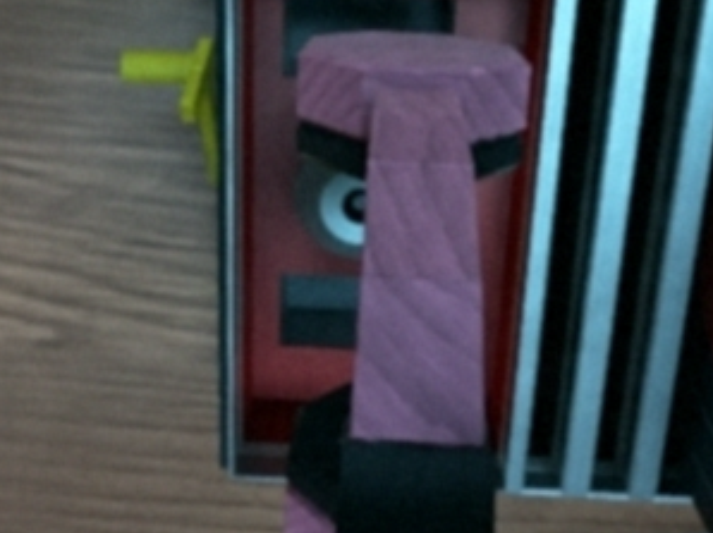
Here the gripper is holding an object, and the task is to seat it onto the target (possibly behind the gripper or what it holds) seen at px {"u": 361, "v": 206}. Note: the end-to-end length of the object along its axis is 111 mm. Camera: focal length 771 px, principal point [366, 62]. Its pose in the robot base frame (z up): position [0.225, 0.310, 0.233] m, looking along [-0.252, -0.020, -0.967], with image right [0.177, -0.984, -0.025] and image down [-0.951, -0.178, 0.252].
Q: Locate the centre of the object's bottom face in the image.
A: [398, 253]
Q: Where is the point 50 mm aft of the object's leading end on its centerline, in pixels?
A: [400, 371]
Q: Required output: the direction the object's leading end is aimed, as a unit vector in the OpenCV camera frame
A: [0.03, -0.17, 0.98]
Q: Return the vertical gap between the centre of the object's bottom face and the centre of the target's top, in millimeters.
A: 21 mm
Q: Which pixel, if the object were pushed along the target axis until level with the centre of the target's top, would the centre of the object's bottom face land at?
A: [397, 215]
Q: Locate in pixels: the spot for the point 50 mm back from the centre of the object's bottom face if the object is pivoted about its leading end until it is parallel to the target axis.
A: [402, 391]
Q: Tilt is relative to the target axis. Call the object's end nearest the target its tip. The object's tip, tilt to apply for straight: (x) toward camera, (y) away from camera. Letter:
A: x
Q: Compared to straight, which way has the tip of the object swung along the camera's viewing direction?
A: Away from the camera
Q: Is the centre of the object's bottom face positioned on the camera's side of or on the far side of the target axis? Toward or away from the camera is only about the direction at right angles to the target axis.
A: Far side
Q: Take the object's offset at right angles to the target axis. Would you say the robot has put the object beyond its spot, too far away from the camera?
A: Yes
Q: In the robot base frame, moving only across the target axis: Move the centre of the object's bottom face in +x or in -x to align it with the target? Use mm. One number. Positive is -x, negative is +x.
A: -1
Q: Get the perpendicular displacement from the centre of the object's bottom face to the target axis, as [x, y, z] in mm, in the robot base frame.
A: [0.7, 9.9, 0.0]
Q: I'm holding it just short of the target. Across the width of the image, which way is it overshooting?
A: To the right.
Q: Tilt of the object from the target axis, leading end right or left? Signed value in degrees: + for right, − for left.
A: 1
